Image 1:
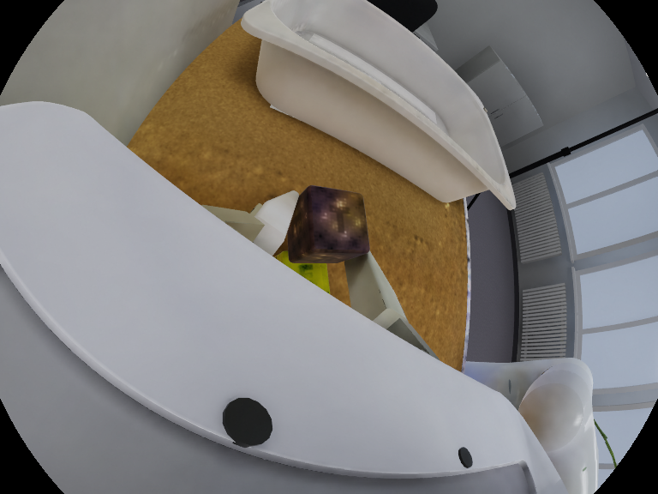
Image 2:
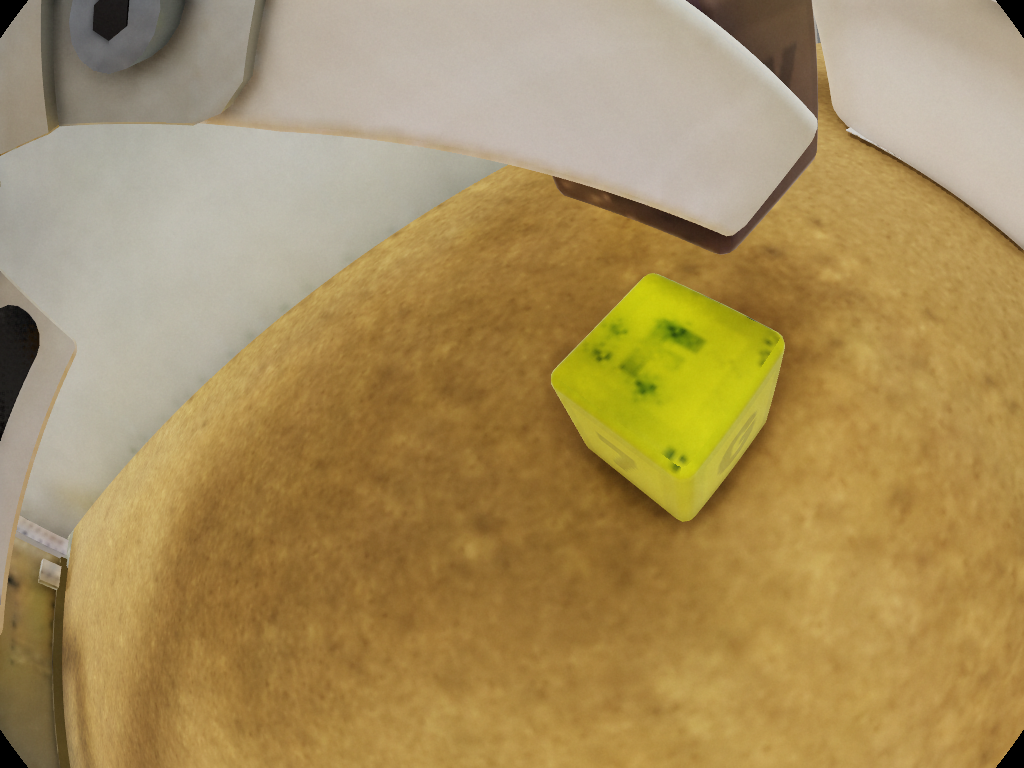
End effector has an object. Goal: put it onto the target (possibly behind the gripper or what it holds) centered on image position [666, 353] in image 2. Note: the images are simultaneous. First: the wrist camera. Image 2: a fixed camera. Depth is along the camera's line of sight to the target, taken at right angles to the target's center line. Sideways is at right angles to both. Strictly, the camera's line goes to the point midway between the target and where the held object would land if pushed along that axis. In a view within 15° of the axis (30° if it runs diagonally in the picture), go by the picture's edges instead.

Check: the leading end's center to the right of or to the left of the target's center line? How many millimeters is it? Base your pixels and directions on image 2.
right, 9.1 mm
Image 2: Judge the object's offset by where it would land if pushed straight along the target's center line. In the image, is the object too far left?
No
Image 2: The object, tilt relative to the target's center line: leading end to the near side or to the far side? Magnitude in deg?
0°
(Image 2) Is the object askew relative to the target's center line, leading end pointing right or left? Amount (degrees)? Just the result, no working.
0°
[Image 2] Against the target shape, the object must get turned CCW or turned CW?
CCW
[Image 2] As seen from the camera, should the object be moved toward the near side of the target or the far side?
near
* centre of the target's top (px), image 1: (307,273)
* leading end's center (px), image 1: (312,236)
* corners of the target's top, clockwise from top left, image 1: (282,251), (325,250), (330,295), (287,299)
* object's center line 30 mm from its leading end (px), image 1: (335,222)
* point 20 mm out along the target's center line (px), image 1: (319,270)
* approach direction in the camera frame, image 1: [-0.48, 0.22, 0.85]
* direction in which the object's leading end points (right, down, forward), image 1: [-0.48, 0.22, 0.85]
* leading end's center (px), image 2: (691,173)
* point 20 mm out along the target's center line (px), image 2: (654,280)
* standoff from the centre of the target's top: 26.0 mm
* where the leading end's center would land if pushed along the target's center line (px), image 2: (702,274)
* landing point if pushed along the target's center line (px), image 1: (297,245)
